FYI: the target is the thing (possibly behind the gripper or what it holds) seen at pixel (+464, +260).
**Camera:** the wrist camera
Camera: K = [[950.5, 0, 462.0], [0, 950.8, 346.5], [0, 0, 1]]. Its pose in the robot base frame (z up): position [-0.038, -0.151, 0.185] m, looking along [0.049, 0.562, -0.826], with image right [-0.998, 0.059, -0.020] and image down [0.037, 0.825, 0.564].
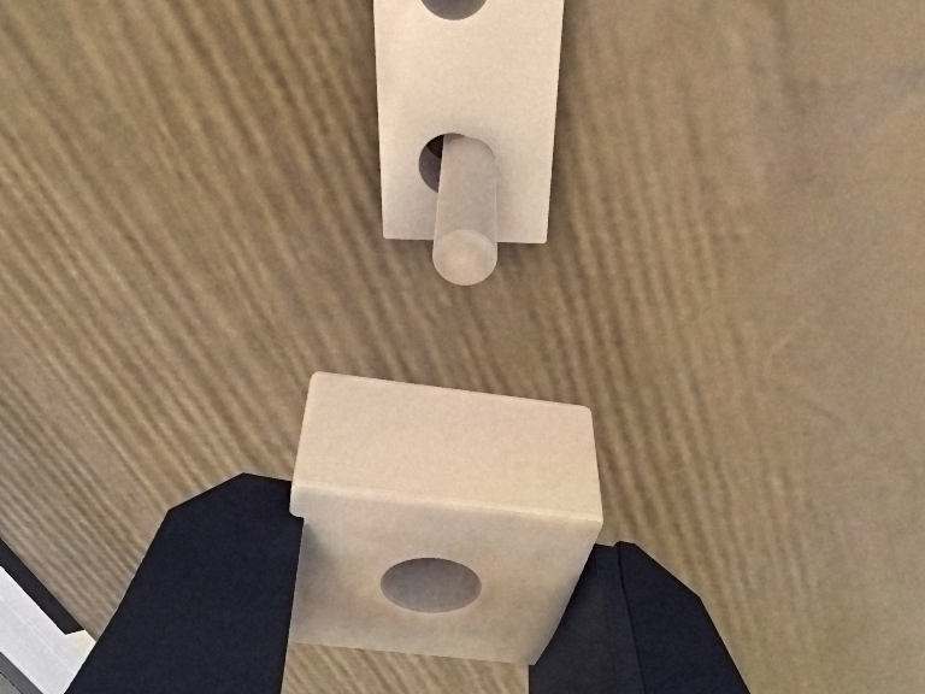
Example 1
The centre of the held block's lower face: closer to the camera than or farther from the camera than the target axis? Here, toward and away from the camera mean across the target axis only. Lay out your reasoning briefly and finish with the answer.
Leading end at [434, 471], target at [464, 260]
Gap along the axis ≈ 35.9 mm
Pushed straight on, it lands at [445, 306]
Its miss has a component of 46.8 px farther from the camera
Scale that way ≈ 6.02 px/mm
Offset = 46.8 / 6.02 = 7.8 mm
So: Farther
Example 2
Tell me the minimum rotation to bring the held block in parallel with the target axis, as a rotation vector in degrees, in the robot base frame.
[10, 0, 0]
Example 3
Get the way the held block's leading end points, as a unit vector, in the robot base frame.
[0.00, -0.17, -0.99]
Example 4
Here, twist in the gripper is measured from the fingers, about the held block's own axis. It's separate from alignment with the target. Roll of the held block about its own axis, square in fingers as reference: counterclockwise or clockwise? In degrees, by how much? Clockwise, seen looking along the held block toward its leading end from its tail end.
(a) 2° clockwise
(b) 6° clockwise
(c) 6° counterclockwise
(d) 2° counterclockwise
c
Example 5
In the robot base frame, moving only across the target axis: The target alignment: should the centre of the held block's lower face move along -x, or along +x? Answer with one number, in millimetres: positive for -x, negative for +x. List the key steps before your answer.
Move right ≈ 2.5 mm, along [-0.99, 0.11, 0.00]
Move farther from the camera ≈ -7.8 mm, along [0.11, 0.99, 0.00]
x: 2.5 × -0.99 + -7.8 × 0.11 = -3.3 mm
So: 3.3
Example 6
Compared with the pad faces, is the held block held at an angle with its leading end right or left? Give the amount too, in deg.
0°
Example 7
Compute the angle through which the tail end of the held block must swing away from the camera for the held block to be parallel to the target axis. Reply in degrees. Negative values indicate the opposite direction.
-10
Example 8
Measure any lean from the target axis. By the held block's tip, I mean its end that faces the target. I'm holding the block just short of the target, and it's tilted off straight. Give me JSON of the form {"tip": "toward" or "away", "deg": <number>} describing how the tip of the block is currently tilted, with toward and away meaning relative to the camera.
{"tip": "toward", "deg": 10}
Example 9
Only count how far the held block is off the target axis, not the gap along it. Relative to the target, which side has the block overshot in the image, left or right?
Left
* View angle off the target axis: 29°
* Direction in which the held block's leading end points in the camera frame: [0.01, -0.70, 0.72]
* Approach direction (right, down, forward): [0.02, -0.56, 0.83]
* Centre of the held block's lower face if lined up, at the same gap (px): [459, 419]
